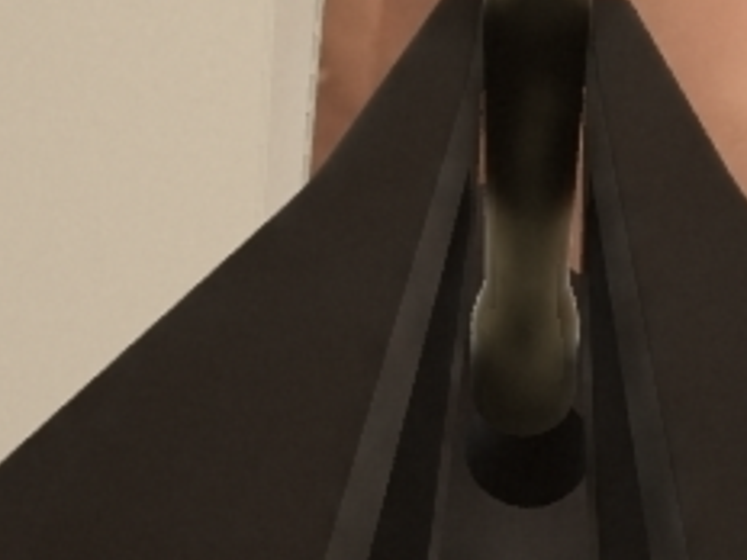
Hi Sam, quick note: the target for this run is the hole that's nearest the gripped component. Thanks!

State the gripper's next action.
Tilt the gripped component's rear end 2° right and 7° toward the camera, pivoting on its leading end. Shift the gripped component 1 mm right and 2 mm toward the camera. Then slide it straight in.
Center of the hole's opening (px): (527, 446)
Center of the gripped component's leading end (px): (522, 396)
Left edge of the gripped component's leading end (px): (470, 393)
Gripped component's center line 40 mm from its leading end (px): (535, 38)
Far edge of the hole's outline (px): (532, 389)
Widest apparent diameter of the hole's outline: 127 px
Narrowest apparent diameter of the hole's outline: 118 px
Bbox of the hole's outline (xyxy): [464, 389, 591, 508]
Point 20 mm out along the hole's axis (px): (540, 305)
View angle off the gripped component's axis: 43°
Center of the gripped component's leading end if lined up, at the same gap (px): (530, 413)
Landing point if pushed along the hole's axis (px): (520, 430)
